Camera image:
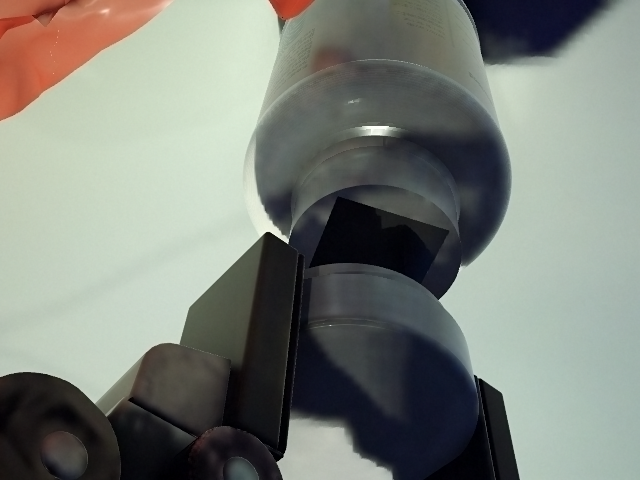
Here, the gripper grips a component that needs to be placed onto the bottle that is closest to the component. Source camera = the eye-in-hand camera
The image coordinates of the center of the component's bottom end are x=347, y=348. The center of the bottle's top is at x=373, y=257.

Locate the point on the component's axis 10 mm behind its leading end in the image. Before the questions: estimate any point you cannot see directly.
x=347, y=392

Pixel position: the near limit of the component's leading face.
x=349, y=263

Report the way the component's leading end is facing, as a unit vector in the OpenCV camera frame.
[0.03, -0.57, 0.82]

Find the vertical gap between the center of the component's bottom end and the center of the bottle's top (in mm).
17.8

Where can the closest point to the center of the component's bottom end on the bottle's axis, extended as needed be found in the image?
x=372, y=324

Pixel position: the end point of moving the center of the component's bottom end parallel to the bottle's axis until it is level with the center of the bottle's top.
x=351, y=281

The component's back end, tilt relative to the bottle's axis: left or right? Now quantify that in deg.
3 deg right

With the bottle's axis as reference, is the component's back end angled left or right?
right

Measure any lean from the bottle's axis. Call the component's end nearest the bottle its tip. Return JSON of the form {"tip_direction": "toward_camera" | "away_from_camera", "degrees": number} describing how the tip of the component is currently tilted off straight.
{"tip_direction": "away_from_camera", "degrees": 2}

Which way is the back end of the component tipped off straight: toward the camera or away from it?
The back end is tipped toward the camera.

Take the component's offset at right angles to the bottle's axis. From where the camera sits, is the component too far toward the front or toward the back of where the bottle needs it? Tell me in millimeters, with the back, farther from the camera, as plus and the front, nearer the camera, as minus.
+5.9 mm
